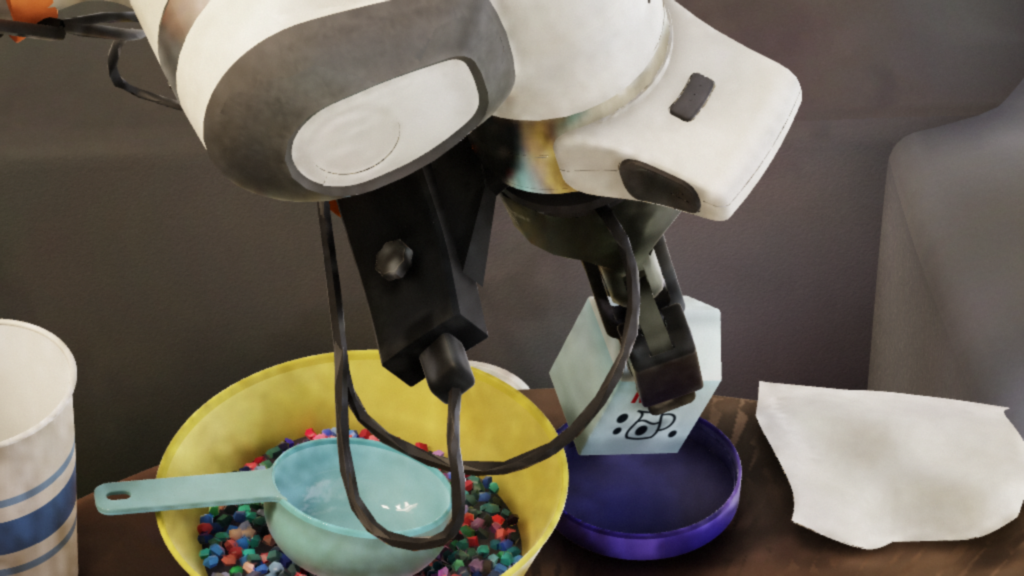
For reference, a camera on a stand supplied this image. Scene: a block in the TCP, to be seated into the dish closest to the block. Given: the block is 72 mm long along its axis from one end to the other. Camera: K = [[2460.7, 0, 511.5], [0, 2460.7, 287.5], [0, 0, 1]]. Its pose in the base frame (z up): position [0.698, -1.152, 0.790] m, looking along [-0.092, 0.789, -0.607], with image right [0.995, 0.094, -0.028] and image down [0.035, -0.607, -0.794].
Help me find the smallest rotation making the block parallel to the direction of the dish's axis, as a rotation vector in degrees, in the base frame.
[-8, -21, 0]
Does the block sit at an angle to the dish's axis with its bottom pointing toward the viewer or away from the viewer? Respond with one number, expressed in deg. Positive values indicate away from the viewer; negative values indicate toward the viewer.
+9.9
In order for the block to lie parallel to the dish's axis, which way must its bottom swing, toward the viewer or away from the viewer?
Toward
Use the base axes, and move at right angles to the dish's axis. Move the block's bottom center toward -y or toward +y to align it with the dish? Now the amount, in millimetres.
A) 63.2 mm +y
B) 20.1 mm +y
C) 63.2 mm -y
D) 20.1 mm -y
D
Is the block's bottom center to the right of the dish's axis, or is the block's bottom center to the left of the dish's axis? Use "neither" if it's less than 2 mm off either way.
Left
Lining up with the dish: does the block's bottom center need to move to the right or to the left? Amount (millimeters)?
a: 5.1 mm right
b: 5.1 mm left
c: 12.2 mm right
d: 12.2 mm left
c
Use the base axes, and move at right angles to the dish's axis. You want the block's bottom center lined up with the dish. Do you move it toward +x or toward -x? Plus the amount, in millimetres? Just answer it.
13.3 mm +x
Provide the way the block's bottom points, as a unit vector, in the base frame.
[-0.36, 0.14, -0.92]
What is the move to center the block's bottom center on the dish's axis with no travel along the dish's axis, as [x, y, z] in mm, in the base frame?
[13.3, -20.1, 0.0]
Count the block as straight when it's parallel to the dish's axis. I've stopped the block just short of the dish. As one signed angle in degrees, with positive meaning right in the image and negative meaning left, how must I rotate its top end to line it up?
-20.3°
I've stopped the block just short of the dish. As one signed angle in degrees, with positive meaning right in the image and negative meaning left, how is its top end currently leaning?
20.3°
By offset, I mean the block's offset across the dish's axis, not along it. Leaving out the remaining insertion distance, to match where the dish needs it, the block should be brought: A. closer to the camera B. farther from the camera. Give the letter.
A
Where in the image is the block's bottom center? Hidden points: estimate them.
(612, 413)
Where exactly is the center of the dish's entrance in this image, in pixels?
(639, 467)
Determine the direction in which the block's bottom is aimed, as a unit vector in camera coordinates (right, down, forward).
[-0.31, 0.64, 0.70]
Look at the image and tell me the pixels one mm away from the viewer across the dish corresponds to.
1.5
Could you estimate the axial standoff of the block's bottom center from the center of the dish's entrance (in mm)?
14.2
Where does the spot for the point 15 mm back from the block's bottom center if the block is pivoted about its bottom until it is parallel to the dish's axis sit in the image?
(612, 388)
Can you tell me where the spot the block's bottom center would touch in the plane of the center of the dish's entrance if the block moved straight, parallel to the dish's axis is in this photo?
(612, 436)
